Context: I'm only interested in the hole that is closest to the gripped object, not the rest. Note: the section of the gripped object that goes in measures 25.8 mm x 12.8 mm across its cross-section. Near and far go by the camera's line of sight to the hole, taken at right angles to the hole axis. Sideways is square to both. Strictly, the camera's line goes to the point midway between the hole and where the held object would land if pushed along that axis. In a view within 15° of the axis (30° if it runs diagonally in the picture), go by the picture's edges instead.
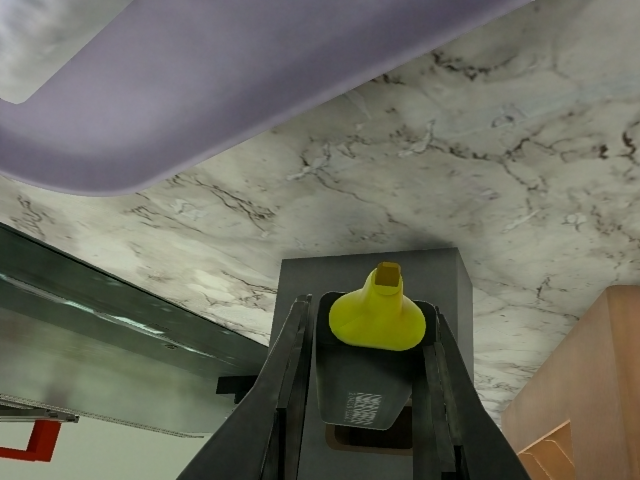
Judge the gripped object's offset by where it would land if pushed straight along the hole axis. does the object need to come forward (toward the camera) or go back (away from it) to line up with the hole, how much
forward, 4 mm
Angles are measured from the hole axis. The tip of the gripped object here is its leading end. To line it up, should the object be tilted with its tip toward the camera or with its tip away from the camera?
Tilt it 17° with its tip toward the camera.
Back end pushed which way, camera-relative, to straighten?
Away from the camera.
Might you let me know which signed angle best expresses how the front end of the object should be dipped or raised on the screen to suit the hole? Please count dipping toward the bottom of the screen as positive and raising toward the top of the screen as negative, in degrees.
-15°
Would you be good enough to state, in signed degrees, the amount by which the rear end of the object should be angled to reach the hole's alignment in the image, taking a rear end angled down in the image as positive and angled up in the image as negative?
+15°
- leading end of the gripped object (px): (356, 410)
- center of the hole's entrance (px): (375, 421)
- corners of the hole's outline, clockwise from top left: (337, 395), (418, 398), (416, 450), (333, 444)
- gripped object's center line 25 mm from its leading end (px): (361, 387)
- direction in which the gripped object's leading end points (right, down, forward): [-0.01, 0.54, 0.84]
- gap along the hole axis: 10 mm
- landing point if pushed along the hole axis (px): (364, 415)
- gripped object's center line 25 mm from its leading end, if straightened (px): (330, 394)
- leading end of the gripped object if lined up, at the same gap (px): (367, 416)
